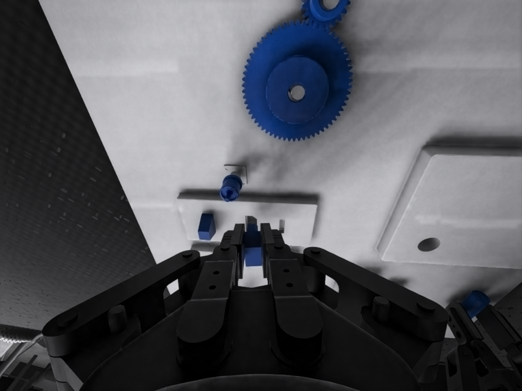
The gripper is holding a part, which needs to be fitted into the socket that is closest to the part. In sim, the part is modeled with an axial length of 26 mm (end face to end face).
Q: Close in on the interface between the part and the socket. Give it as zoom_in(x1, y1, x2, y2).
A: zoom_in(200, 180, 300, 280)
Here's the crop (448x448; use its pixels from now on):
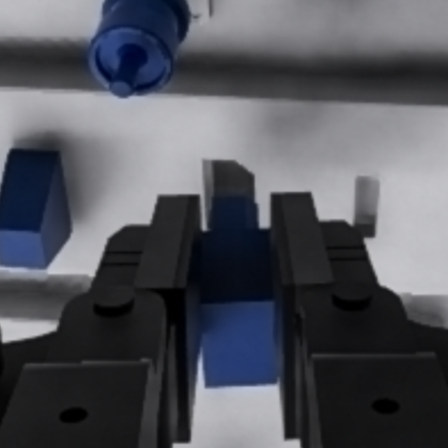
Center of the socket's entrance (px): (228, 197)
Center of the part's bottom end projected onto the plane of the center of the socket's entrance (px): (244, 177)
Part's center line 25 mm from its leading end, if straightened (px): (220, 340)

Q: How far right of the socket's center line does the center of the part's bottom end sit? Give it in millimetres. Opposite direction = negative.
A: 2.5

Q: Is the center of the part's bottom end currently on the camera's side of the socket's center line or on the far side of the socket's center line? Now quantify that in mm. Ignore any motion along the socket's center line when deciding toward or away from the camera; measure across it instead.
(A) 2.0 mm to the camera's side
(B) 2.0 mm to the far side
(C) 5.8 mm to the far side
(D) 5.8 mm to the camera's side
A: D

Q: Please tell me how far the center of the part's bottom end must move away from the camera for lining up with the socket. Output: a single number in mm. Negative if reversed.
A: 5.8

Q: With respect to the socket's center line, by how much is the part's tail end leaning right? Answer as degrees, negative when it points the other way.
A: 7

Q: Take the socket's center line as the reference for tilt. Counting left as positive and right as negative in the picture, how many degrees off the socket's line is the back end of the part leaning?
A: -7°
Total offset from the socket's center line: 6.3 mm
